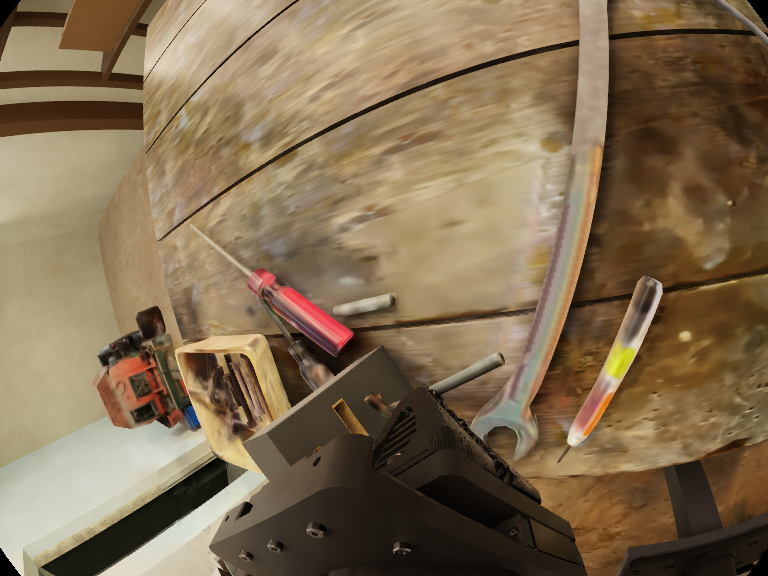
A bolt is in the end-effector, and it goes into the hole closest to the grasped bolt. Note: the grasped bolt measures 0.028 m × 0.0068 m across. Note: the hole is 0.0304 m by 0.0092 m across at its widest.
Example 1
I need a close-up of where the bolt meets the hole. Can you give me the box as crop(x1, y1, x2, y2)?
crop(250, 266, 560, 576)
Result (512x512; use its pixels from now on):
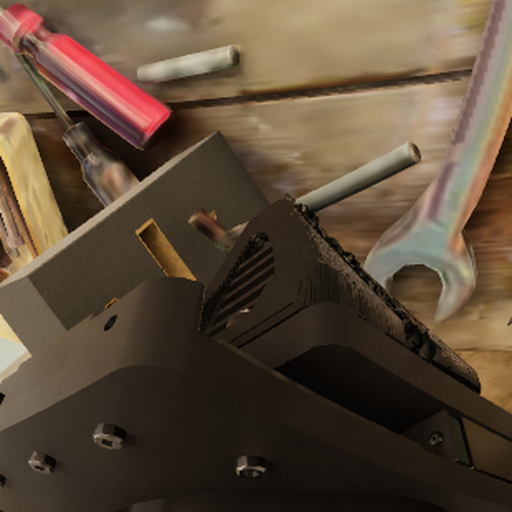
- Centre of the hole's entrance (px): [170, 262]
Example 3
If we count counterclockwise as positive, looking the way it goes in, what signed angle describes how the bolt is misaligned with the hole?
15°
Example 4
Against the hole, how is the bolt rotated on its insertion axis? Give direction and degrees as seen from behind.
Anticlockwise 15°
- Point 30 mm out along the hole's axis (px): [229, 238]
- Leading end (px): [219, 243]
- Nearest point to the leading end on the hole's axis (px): [205, 248]
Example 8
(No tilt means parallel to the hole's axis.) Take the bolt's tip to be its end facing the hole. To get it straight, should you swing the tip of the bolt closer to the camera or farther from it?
closer
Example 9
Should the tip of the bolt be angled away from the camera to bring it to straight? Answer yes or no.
no
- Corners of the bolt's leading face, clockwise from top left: [192, 212], [250, 261], [245, 272], [186, 223]
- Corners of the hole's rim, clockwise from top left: [137, 234], [153, 221], [201, 287], [188, 302]
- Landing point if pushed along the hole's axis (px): [184, 257]
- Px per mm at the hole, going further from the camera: 2.1
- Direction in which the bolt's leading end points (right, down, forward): [-0.59, 0.52, 0.61]
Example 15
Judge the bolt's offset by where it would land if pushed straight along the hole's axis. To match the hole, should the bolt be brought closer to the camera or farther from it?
Closer
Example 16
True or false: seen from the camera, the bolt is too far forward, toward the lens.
False
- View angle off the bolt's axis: 40 degrees
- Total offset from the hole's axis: 7.3 mm
